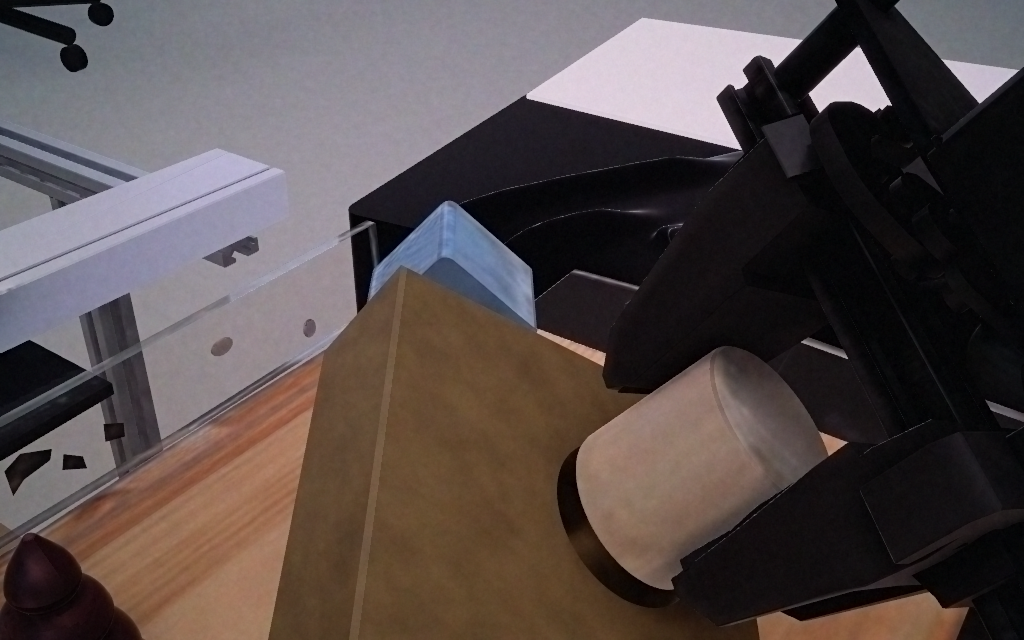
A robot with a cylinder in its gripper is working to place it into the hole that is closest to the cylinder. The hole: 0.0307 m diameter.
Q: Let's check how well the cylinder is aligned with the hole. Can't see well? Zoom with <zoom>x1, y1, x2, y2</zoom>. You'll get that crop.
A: <zoom>530, 230, 940, 640</zoom>
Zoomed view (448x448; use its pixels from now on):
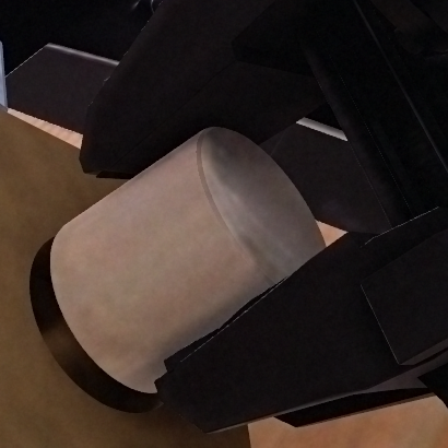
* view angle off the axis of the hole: 50.9°
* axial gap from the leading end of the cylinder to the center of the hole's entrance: 4.3 mm
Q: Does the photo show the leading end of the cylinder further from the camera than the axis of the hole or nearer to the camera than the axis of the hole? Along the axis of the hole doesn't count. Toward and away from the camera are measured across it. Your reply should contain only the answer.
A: nearer
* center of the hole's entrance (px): (107, 318)
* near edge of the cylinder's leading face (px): (70, 336)
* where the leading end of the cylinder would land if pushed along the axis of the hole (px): (97, 318)
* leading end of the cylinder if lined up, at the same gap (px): (125, 307)
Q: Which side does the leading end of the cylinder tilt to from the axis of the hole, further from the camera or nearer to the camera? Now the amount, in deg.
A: nearer, 6.6°
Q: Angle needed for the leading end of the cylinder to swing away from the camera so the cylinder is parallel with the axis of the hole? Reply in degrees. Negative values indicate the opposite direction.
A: 6.6
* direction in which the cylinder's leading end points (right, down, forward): [-0.66, 0.54, 0.52]
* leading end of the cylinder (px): (114, 306)
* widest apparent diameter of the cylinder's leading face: 193 px
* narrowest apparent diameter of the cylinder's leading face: 100 px
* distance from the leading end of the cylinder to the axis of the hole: 2.2 mm
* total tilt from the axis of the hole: 6.8°
